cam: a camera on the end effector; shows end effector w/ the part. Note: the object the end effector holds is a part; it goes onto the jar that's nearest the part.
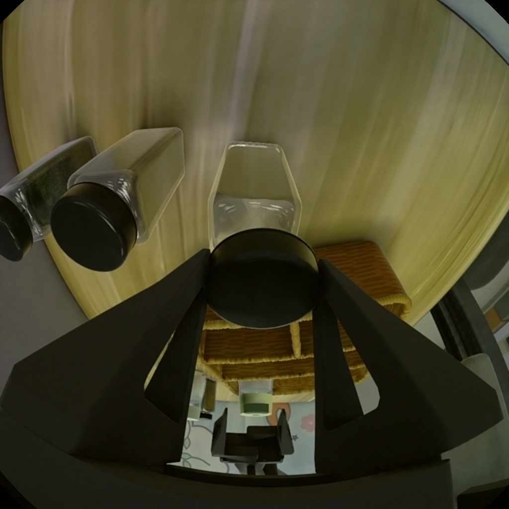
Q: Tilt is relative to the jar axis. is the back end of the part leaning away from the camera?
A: no
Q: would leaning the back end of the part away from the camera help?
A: yes
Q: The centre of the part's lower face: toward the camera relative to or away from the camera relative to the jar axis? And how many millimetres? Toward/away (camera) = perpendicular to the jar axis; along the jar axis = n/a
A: 0 mm
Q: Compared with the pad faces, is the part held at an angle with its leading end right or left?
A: left
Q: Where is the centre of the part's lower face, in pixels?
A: [262, 272]
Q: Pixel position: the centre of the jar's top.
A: [252, 265]
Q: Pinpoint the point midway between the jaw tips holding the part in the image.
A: [263, 265]
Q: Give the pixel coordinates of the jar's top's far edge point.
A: [253, 293]
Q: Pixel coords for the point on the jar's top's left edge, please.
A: [207, 266]
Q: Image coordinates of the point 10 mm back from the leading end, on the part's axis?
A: [262, 292]
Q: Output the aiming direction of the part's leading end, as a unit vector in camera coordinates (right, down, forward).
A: [0.00, -0.66, 0.75]
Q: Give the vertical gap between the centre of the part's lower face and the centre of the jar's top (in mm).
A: 4
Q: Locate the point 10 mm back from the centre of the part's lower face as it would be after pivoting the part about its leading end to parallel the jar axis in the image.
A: [263, 293]
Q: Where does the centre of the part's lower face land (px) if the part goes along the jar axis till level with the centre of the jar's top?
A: [262, 264]
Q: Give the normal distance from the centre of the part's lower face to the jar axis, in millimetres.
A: 4
